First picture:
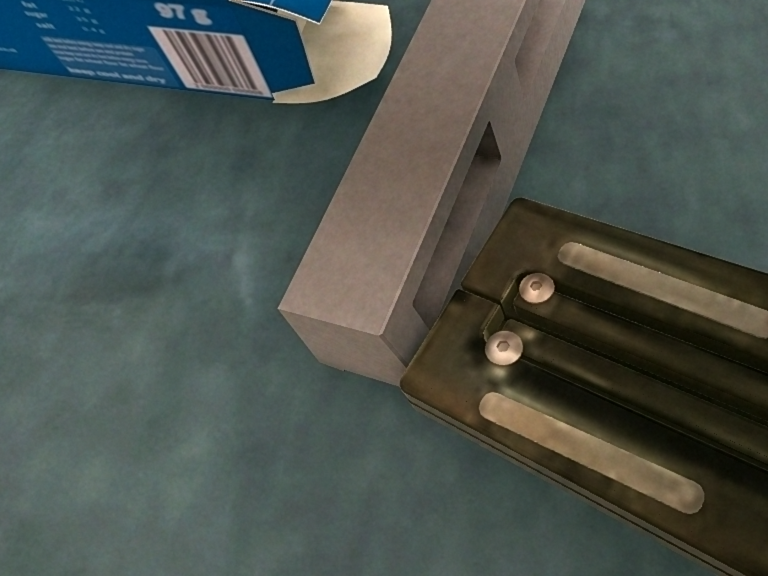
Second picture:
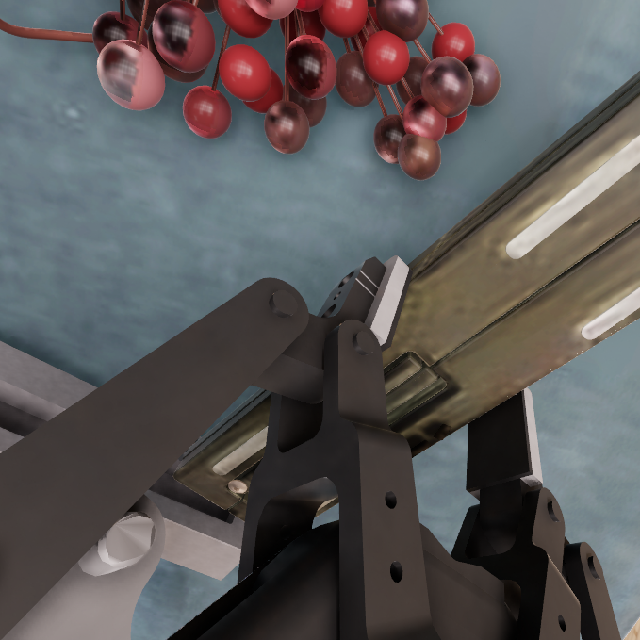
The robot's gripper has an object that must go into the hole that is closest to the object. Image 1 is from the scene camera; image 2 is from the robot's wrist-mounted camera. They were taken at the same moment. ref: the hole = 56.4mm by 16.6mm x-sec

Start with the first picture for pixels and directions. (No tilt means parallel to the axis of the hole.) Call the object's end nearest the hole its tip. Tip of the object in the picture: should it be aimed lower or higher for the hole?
lower
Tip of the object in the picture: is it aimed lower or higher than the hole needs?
higher
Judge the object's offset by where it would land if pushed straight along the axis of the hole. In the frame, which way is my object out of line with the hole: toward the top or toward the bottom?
bottom
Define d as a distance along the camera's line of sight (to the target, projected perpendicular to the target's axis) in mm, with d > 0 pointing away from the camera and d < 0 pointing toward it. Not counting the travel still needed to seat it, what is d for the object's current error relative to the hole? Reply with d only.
-12
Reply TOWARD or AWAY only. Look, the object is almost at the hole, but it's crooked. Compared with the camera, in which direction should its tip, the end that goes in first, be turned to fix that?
TOWARD
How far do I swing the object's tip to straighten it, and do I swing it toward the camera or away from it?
4°, toward the camera
